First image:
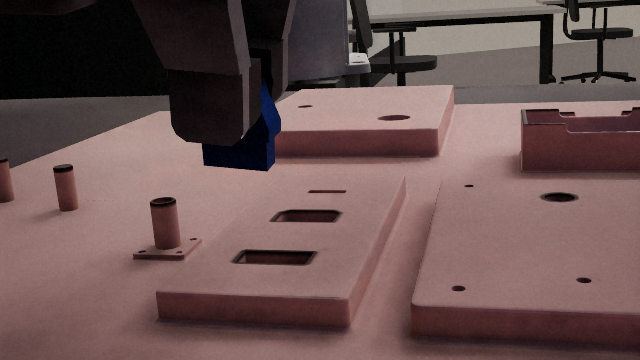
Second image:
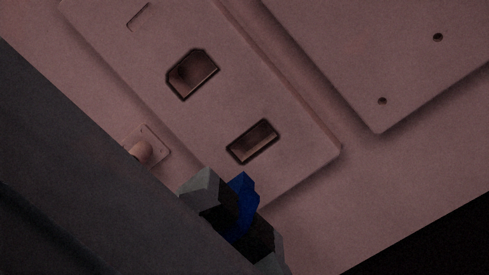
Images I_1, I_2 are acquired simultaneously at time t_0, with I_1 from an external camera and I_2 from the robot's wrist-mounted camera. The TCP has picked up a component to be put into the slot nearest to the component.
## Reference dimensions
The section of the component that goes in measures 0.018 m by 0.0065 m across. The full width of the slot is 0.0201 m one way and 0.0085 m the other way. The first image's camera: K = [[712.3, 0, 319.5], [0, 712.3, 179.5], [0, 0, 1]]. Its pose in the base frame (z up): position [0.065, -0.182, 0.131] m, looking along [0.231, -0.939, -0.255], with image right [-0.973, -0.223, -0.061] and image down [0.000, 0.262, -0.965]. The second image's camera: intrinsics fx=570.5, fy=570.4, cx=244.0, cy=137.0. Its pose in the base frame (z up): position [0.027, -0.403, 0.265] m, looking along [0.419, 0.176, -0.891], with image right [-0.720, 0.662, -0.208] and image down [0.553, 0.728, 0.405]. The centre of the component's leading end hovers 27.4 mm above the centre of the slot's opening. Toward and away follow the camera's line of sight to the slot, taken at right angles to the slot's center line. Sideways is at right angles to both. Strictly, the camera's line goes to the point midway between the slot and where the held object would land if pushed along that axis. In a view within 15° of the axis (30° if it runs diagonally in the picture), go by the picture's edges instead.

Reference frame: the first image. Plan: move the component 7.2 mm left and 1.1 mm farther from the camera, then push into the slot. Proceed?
No. That move goes the wrong way. Tilt the component's back end 10° farther from the camera, pivoting on its leading end. Shift the component 7.2 mm right and 1.1 mm farther from the camera. Then slide it straight in.
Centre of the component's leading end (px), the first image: [239, 163]
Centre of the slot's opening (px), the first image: [274, 257]
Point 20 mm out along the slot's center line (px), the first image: [268, 187]
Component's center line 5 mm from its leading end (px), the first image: [238, 146]
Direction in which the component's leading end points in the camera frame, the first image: [0.01, 0.91, 0.42]
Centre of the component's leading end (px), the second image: [231, 189]
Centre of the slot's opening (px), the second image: [252, 142]
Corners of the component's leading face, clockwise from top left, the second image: [207, 197], [243, 170], [255, 182], [219, 208]
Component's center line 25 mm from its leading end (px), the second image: [226, 231]
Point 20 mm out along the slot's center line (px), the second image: [241, 164]
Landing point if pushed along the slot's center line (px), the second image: [246, 157]
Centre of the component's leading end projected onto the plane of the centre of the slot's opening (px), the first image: [248, 260]
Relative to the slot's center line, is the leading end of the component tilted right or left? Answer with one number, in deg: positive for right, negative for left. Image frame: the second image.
-11
